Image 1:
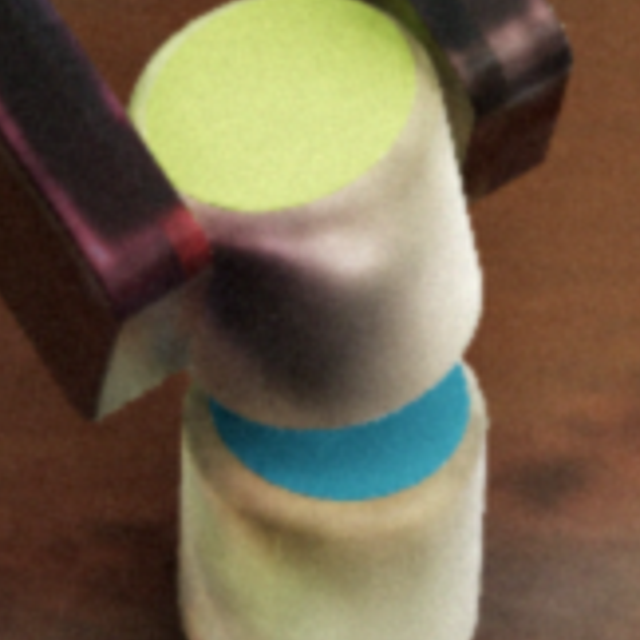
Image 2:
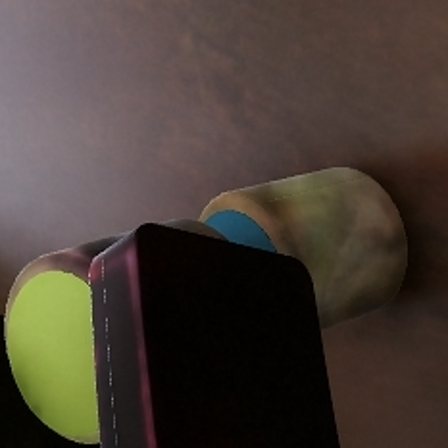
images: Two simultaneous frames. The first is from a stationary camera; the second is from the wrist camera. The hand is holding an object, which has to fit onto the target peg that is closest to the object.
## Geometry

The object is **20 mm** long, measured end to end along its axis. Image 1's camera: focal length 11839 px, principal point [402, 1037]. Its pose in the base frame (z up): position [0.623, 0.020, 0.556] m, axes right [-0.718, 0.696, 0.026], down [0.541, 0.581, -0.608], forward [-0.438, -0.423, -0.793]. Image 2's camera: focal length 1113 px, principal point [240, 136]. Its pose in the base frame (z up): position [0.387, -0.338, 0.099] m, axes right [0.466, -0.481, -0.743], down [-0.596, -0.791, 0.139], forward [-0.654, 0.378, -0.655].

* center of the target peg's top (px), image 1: [335, 408]
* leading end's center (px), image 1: [329, 315]
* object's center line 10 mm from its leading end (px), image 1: [304, 206]
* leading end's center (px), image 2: [196, 301]
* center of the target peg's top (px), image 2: [239, 272]
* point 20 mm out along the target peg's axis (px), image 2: [89, 316]
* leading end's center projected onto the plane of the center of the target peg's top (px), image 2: [242, 287]
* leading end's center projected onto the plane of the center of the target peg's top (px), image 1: [327, 387]
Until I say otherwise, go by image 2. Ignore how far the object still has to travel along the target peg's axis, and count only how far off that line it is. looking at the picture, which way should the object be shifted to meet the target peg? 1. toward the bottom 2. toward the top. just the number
2
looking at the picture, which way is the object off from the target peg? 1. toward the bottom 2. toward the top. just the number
1
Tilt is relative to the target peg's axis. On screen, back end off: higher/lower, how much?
Lower, 2°
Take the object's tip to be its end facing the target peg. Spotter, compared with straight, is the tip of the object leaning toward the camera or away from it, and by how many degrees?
Away from the camera, 10°
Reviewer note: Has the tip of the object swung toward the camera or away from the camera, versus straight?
The tip has swung 10° away from the camera.
